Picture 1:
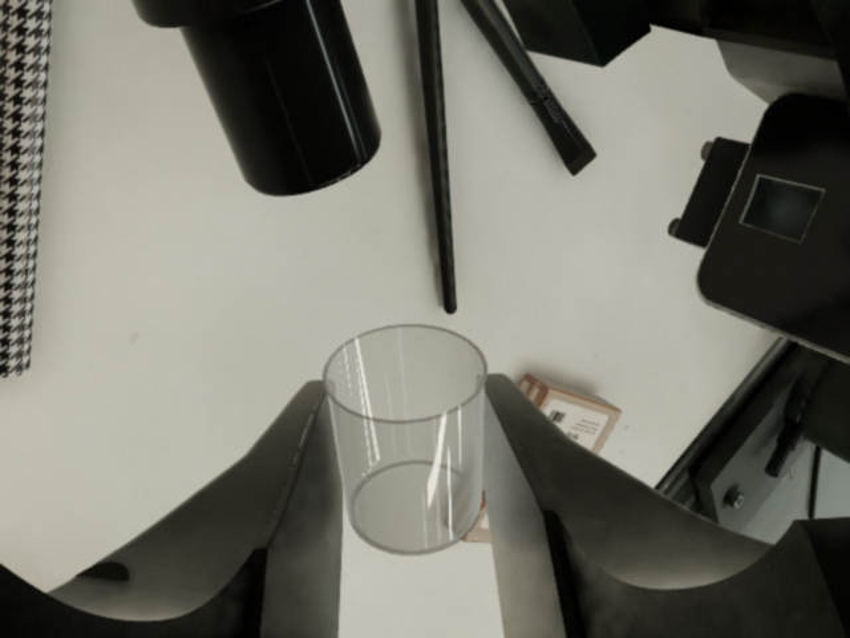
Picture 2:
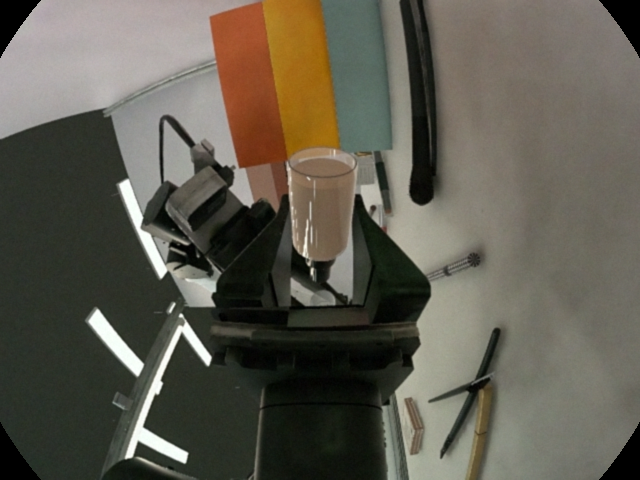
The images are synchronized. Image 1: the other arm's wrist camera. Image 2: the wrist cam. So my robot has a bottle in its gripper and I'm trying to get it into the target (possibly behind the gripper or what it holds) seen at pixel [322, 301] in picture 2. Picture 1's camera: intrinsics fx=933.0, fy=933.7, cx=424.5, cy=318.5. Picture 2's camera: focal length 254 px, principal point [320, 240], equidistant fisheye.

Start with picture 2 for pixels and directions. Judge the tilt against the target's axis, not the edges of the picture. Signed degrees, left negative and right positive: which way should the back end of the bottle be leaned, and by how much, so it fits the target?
-6°
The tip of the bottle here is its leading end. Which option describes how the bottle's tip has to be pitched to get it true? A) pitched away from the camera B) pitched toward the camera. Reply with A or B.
A
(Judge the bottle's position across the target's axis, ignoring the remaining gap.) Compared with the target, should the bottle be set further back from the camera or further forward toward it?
Further forward
